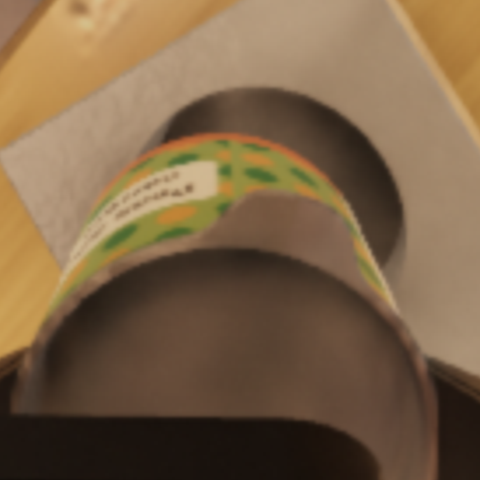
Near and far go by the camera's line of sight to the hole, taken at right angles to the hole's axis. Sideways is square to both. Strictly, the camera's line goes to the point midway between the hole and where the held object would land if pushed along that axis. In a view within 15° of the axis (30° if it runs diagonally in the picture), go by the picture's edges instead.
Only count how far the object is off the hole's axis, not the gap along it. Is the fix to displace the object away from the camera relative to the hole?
No
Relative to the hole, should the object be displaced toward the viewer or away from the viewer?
Toward the viewer
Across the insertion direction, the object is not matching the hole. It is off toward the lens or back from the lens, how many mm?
Back from the lens, 6.9 mm.
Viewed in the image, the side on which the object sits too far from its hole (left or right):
Left
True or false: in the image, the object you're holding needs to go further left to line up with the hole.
False
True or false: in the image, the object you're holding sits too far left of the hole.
True
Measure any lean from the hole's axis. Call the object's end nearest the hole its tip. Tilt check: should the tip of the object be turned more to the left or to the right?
right
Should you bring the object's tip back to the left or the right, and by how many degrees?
The right, 11°
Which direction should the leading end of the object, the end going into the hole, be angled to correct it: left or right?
right
